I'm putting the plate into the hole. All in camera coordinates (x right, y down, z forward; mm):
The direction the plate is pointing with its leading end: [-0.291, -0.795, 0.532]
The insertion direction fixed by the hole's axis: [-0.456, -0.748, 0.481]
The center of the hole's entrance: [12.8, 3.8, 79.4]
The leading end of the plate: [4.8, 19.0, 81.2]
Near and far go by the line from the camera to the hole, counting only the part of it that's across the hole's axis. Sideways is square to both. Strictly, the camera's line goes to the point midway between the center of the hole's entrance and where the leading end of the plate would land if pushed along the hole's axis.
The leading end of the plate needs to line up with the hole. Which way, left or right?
Right
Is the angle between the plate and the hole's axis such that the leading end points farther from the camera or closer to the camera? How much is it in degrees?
4.1 degrees farther
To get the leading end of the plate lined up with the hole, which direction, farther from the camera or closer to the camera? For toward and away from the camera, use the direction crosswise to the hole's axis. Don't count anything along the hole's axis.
Closer
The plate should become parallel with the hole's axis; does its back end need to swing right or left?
Right
